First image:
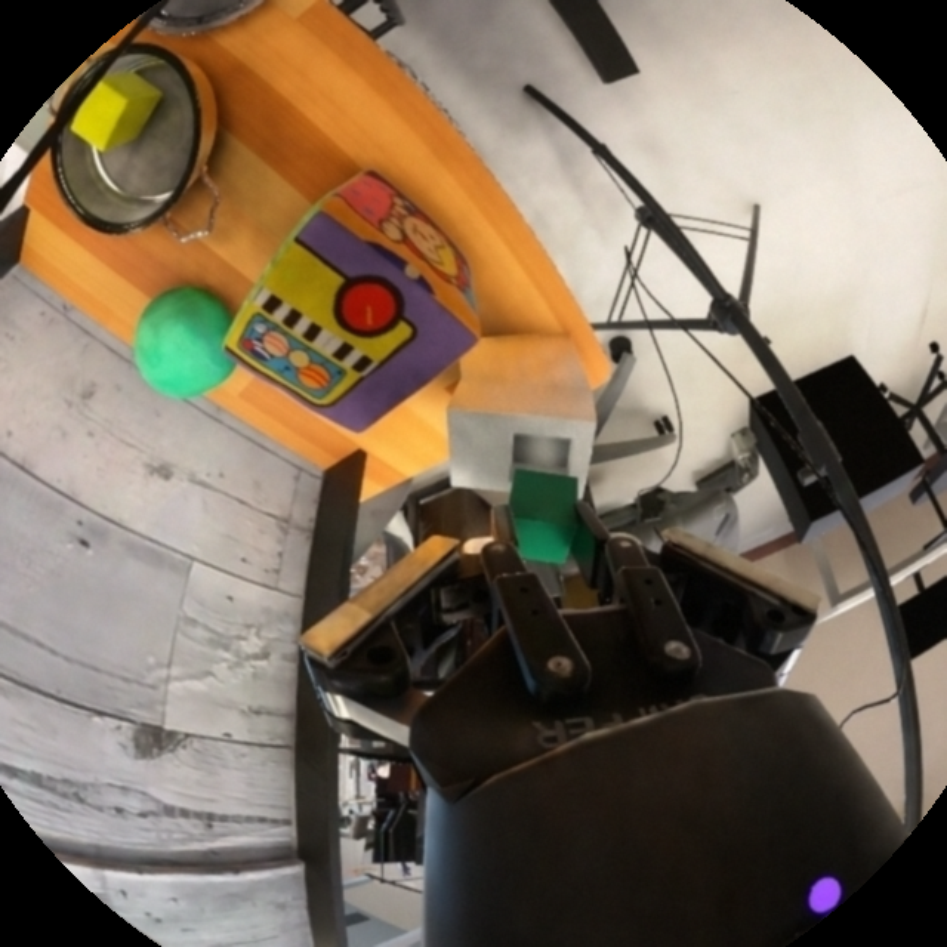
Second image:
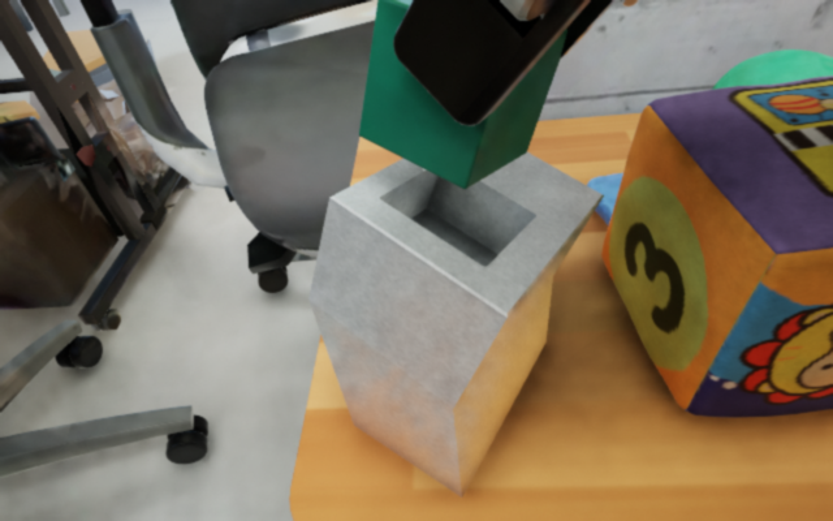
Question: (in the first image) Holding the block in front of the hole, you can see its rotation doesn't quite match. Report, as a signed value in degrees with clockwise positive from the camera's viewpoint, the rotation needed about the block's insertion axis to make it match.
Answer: -3 degrees
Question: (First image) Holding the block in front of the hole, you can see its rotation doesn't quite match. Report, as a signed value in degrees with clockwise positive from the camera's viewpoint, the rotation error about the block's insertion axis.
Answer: +3 degrees
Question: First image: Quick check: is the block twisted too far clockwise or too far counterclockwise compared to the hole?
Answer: clockwise
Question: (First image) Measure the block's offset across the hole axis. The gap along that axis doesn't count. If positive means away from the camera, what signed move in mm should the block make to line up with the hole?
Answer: -8.8 mm
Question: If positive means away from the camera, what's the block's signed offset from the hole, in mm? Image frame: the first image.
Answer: +8.8 mm
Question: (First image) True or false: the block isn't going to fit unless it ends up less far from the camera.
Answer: True
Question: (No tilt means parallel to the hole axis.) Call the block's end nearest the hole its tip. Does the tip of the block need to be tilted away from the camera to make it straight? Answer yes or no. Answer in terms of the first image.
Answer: yes
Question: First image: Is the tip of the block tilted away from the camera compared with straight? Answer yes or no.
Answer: no
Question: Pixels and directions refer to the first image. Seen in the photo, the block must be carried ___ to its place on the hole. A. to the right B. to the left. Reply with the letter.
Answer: B
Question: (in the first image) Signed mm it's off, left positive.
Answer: -2.3 mm
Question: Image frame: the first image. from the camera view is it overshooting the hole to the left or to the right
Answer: to the right
